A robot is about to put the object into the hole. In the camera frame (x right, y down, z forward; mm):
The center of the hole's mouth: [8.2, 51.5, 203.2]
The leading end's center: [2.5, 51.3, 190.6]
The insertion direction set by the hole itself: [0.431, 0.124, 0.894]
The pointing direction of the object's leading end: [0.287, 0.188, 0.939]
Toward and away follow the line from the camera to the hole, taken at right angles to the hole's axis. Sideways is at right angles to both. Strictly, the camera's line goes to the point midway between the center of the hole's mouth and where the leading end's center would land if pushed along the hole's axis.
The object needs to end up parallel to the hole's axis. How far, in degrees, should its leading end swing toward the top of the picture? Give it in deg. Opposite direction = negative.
1

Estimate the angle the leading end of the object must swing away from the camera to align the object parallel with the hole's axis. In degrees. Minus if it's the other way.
-9

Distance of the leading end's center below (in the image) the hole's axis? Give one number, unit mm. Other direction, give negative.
1.6
